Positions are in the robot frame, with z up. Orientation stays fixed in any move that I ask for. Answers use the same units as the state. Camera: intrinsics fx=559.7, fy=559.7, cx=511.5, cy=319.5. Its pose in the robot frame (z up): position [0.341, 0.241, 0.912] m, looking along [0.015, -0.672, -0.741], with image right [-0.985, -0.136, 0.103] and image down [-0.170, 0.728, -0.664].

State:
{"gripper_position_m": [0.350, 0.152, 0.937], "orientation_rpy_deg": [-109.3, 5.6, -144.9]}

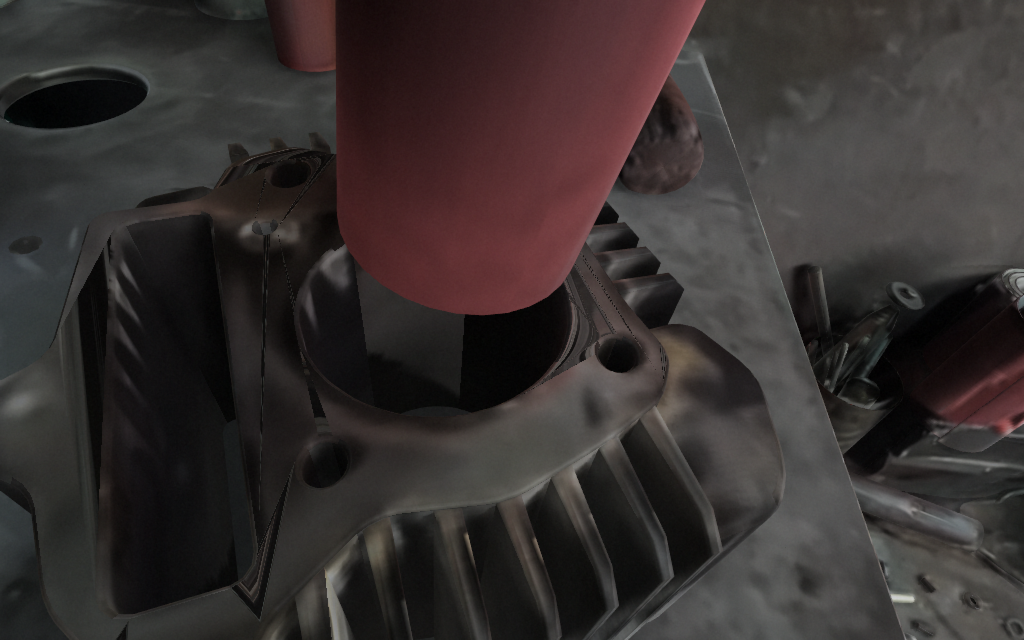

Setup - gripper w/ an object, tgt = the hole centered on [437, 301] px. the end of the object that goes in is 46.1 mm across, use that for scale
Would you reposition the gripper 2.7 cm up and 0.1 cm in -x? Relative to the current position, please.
[-0.001, 0.000, 0.027]

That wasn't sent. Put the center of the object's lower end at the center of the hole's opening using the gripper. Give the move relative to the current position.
[0.001, 0.017, -0.006]
